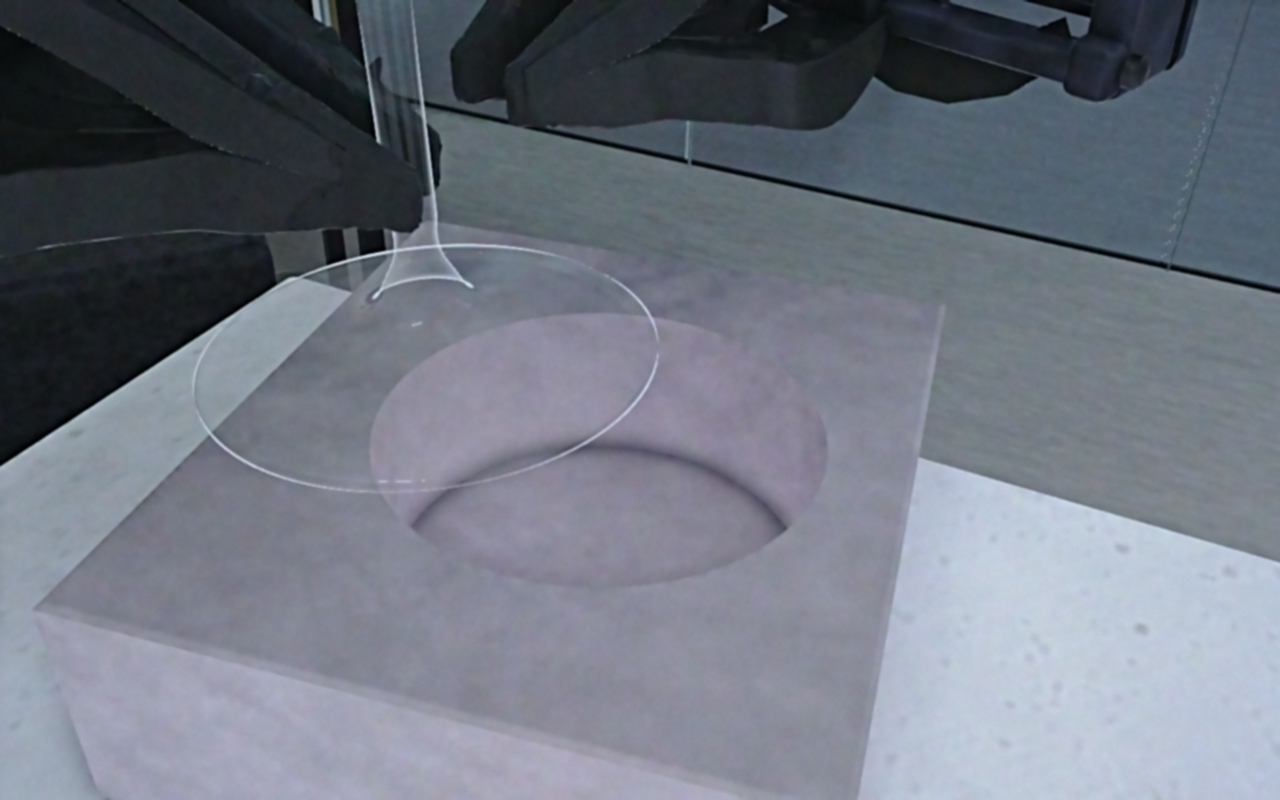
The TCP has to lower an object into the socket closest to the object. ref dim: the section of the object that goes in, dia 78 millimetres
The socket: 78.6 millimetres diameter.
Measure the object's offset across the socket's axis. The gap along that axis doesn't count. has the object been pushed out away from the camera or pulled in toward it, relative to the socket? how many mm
pushed out away from the camera, 9.0 mm
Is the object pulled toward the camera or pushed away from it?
pushed
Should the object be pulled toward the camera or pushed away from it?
pulled
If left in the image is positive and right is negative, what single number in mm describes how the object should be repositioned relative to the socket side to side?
-28.5 mm
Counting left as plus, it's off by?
28.5 mm
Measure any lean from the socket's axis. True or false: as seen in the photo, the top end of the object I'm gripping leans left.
True
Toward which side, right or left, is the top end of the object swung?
left
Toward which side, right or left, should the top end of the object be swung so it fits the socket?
right
